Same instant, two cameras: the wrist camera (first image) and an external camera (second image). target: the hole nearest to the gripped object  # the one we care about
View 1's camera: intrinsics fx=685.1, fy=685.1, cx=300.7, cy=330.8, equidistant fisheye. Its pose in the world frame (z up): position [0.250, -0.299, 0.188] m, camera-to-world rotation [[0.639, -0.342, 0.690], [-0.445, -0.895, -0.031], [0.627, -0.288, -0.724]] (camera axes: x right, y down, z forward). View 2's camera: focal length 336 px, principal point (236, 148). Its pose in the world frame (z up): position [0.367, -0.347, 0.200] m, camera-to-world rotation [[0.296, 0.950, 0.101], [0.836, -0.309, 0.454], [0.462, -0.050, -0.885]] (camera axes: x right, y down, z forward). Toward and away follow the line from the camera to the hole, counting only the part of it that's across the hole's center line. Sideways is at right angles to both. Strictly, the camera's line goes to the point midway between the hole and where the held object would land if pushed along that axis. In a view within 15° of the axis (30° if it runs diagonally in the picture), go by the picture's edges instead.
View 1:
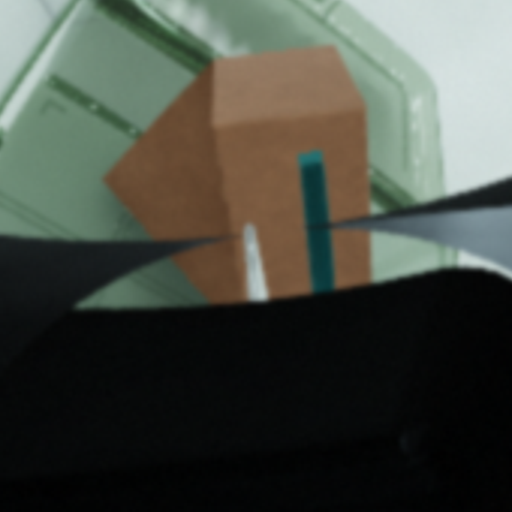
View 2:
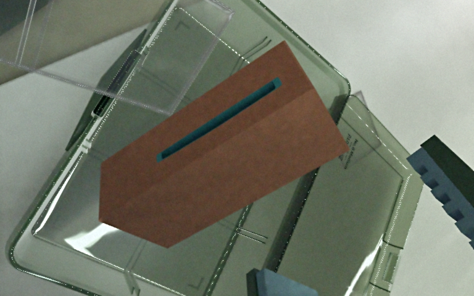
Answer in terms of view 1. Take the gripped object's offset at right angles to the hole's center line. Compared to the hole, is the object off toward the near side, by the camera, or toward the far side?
Toward the near side, 6.8 mm.

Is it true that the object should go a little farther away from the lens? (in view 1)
Yes

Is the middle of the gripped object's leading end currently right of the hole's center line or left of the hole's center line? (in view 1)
Left

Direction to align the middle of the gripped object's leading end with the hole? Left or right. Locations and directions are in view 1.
Right

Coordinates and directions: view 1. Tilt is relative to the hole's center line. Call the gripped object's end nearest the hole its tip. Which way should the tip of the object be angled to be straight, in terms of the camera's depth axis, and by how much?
Away from the camera, 24.3°

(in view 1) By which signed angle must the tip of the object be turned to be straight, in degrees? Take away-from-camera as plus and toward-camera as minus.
+24.3°
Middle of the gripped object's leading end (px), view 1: (261, 289)
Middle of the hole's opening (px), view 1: (321, 265)
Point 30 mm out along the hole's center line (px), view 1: (340, 353)
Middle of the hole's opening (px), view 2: (215, 122)
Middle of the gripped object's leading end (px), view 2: (200, 69)
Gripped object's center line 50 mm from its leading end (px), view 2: (54, 9)
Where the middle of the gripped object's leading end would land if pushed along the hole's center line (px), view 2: (220, 91)
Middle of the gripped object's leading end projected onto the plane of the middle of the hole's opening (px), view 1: (257, 251)
